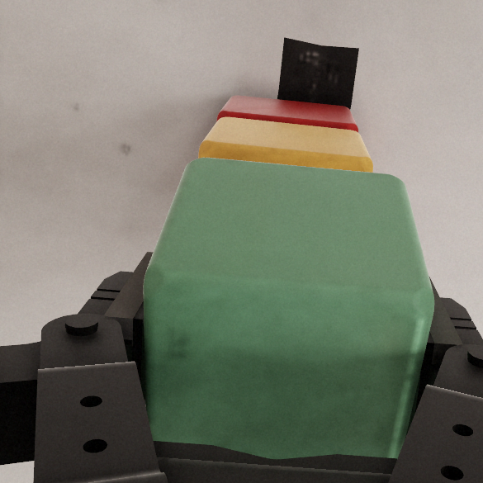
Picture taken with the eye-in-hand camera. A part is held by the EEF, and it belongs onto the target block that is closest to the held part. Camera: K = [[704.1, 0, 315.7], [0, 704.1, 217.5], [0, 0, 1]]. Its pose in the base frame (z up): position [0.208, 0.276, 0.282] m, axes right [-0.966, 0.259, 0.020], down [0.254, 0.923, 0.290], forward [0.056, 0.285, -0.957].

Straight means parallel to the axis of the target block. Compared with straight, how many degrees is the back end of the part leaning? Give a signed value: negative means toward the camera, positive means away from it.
+12°
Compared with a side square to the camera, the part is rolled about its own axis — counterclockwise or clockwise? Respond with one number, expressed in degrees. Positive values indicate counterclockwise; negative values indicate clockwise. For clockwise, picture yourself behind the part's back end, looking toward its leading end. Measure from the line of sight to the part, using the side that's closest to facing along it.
-2
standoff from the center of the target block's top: 30.4 mm
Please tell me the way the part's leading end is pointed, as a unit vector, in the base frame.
[-0.07, -0.20, -0.98]
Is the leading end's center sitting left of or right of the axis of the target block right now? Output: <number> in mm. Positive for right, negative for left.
2.9
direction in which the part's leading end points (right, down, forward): [0.00, -0.49, 0.87]
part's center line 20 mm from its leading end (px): [285, 305]
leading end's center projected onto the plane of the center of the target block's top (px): [290, 217]
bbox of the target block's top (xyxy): [188, 142, 374, 320]
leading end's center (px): [288, 254]
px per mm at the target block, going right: 3.6
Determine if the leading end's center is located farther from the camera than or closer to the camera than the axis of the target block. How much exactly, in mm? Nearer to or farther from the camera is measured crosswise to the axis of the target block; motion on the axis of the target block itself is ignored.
5.4 mm closer
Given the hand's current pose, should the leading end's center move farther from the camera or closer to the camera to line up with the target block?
farther
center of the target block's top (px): [279, 235]
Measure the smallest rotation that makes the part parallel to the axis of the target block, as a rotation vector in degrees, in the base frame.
[12, -4, 0]
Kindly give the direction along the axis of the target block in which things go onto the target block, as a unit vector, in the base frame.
[0.00, 0.00, -1.00]
